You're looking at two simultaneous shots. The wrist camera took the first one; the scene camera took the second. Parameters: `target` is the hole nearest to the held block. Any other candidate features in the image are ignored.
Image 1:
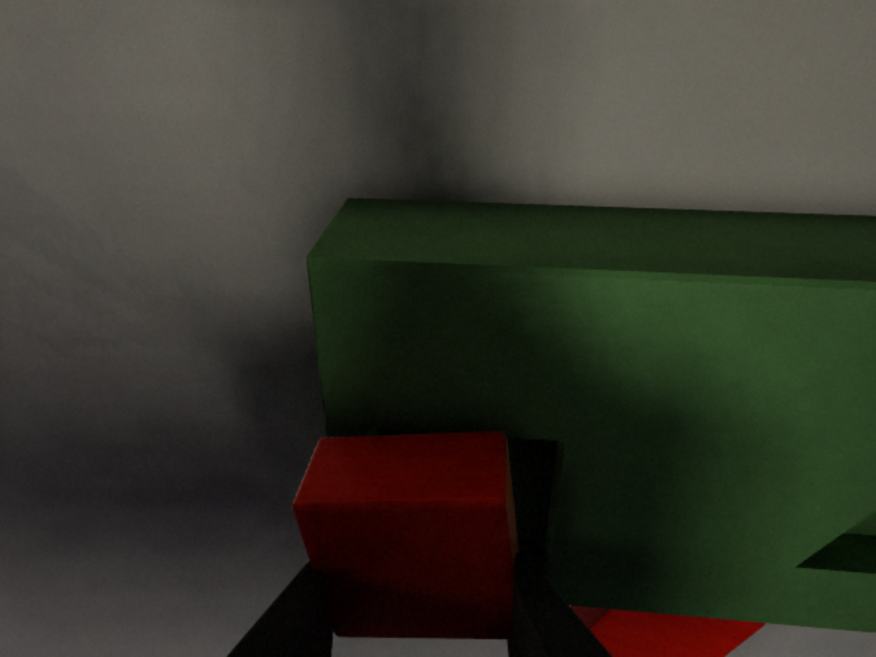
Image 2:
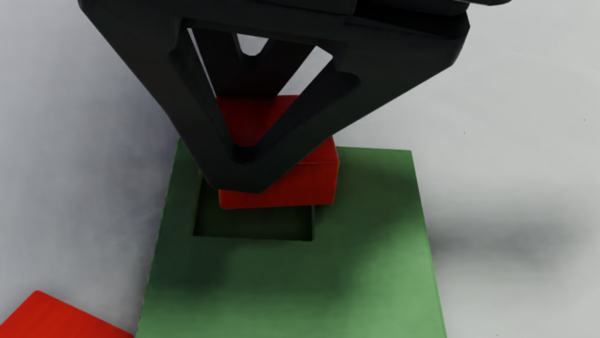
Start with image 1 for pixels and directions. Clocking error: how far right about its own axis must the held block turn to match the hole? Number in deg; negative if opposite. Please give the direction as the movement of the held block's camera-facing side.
8

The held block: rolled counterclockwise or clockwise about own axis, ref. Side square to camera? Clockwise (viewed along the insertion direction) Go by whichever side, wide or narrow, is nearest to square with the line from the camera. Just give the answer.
counterclockwise

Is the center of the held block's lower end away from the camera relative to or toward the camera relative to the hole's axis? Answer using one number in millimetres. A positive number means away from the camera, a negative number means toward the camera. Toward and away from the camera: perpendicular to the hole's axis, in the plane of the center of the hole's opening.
-3.9
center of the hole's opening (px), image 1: (461, 507)
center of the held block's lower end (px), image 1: (423, 502)
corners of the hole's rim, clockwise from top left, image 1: (364, 427), (565, 441), (547, 577), (374, 562)
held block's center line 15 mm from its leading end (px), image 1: (411, 574)
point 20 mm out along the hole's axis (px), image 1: (452, 602)
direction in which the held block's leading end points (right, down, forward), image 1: [0.10, -0.50, 0.86]
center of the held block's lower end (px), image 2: (272, 169)
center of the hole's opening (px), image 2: (254, 194)
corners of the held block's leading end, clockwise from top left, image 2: (215, 137), (317, 133), (334, 205), (219, 210)
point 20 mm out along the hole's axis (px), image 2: (256, 140)
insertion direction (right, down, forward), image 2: [-0.07, 0.75, 0.66]
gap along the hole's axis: 4.1 mm
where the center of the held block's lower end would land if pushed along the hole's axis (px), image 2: (271, 180)
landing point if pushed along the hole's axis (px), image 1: (426, 486)
